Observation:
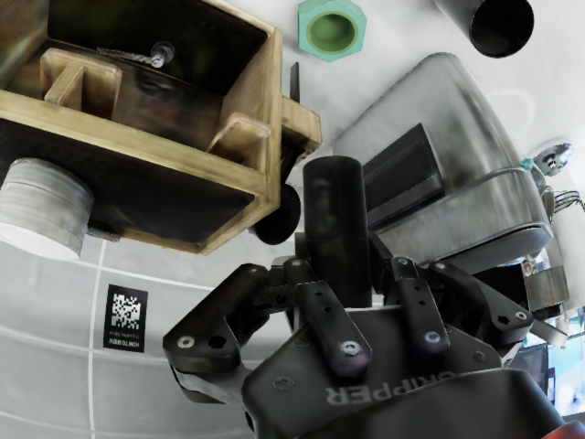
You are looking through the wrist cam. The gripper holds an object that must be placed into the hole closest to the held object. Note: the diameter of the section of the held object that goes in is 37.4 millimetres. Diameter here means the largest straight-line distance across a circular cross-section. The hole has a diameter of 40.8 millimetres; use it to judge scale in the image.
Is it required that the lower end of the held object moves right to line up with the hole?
Yes
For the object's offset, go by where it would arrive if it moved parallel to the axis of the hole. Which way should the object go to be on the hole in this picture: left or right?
right
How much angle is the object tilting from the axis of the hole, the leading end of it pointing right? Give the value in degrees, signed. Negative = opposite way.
3
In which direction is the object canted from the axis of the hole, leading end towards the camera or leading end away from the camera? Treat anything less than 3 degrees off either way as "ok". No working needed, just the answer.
Towards
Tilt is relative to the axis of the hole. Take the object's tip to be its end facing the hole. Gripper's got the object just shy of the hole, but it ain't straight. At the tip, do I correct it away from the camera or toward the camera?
Away
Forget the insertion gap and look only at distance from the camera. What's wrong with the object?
Too far from the camera.
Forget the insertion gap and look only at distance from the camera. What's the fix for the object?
Move it toward the camera.
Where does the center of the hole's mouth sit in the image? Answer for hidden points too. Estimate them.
(332, 33)
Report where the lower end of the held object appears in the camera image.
(332, 168)
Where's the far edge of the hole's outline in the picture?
(335, 51)
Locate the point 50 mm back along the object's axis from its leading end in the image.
(336, 247)
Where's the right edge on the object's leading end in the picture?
(361, 165)
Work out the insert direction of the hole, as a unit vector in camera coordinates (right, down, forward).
[-0.02, -0.91, 0.41]
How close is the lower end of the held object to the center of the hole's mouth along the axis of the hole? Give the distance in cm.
13.5 cm
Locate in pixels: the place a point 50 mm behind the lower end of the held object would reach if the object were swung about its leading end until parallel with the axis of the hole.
(339, 243)
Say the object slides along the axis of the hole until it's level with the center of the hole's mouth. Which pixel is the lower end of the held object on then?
(316, 54)
